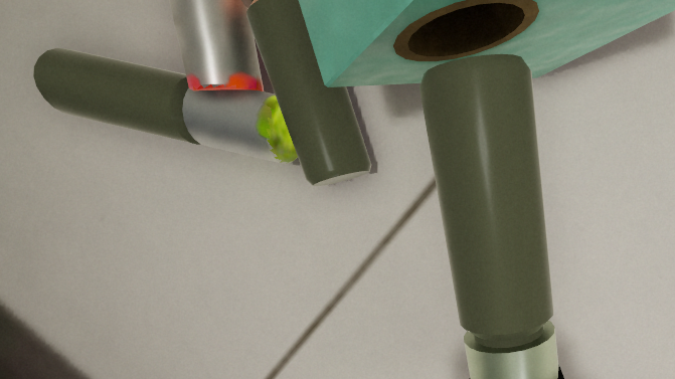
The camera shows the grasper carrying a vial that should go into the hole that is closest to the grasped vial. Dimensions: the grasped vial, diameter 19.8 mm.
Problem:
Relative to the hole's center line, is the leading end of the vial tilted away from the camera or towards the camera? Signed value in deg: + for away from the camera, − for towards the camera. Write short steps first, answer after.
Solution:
Leading end at [473, 68]
50 mm back along its center line: [508, 328]
If it were straight, that would be at [531, 329]
The difference has a component of 4.8 px away from the camera
At about 1.68 px/mm, that's 4.8 / 1.68 = 2.9 mm
Its tail end leans asin(2.9 / 50) = 3° that way, so its leading end points towards the camera
Answer: -3
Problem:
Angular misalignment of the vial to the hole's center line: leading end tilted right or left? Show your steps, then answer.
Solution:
Leading end at [473, 68]
50 mm back along its center line: [508, 328]
If it were straight, that would be at [531, 329]
The difference has a component of 23.1 px left
At about 4.8 px/mm, that's 23.1 / 4.8 = 4.8 mm
Its tail end leans asin(4.8 / 50) = 6° that way, so its leading end points right
Answer: right
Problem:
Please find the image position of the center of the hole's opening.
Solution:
[466, 33]
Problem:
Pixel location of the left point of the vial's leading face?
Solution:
[419, 77]
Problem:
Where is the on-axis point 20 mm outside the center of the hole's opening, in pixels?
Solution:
[492, 151]
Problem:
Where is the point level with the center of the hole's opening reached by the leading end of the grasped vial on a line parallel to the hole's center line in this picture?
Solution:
[465, 32]
